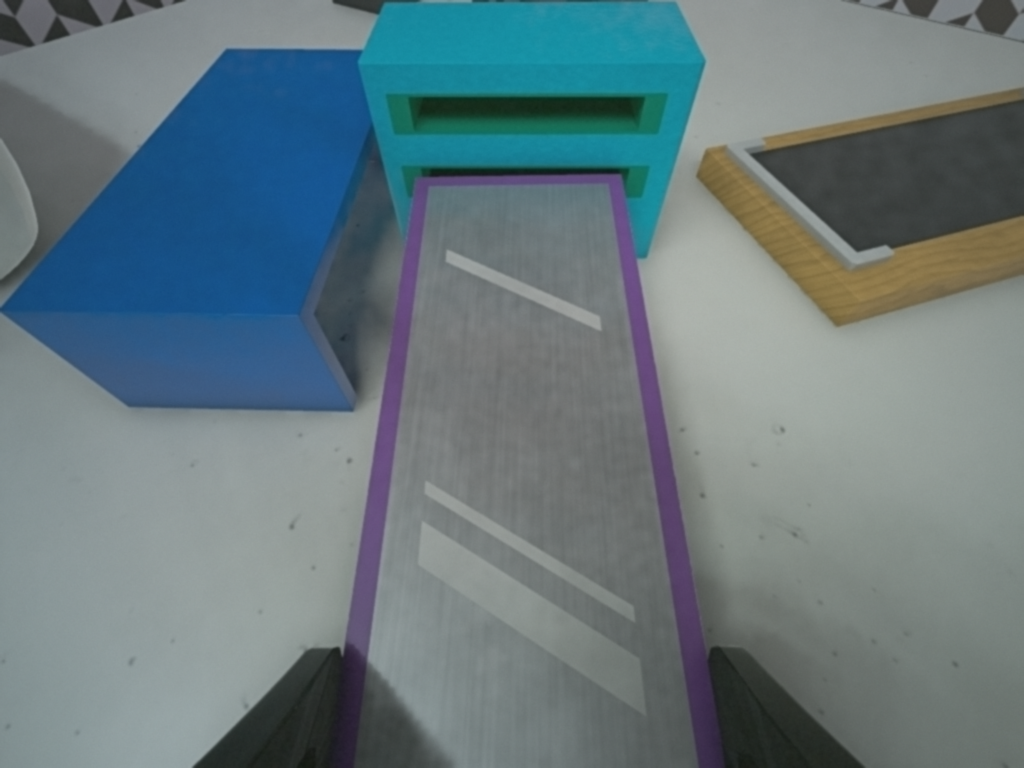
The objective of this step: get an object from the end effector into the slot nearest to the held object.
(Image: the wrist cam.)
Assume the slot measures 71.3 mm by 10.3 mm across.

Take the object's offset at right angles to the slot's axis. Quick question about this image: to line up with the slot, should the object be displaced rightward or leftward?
It should be displaced rightward.
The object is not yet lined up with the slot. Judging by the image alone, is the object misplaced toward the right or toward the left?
Toward the left
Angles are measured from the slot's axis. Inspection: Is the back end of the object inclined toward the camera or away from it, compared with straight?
The back end is inclined 5° away from the camera.
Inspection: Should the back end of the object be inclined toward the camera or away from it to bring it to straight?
The back end should be inclined 5° toward the camera.
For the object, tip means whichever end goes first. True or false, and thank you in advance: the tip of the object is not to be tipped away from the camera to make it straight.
False
